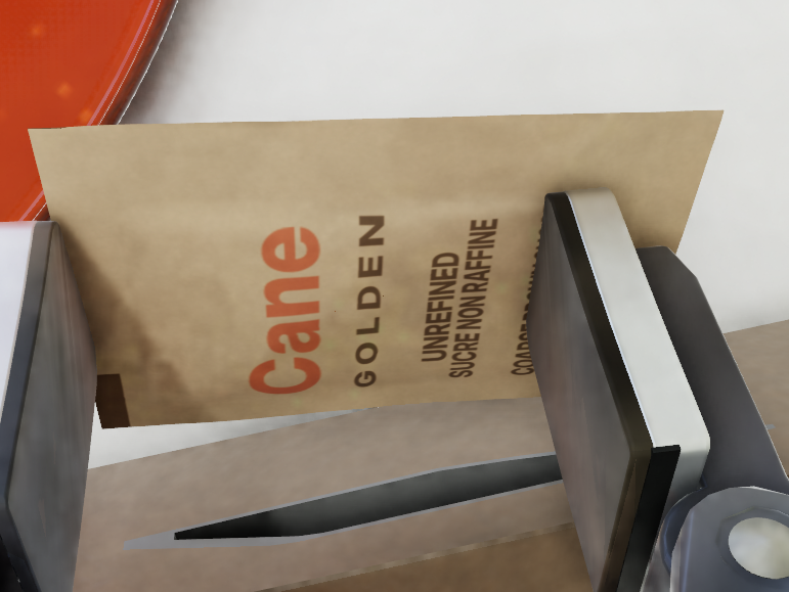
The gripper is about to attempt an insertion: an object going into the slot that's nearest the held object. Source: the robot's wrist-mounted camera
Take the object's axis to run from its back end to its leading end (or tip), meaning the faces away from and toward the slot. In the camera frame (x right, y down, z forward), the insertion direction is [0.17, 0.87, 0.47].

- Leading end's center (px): (374, 407)
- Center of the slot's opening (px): (447, 486)
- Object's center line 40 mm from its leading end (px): (387, 139)
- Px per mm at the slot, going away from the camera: 4.6
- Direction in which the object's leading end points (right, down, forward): [-0.05, 0.66, 0.75]
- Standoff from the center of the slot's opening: 12.4 mm
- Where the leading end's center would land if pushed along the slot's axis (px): (392, 491)
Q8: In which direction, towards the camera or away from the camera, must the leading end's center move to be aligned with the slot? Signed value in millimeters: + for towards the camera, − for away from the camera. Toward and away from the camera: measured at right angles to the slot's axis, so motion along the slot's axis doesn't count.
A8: 1.3
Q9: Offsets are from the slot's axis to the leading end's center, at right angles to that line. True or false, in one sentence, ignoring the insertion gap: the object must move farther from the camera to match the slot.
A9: False, it must not move farther from the camera.
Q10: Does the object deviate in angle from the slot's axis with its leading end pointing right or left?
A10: Left
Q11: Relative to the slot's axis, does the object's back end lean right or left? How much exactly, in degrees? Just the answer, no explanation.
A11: Right, 10 degrees
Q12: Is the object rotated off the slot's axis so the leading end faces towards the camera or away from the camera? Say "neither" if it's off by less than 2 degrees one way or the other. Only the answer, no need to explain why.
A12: Away
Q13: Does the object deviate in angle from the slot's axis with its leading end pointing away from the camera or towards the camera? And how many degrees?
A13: Away, 22 degrees
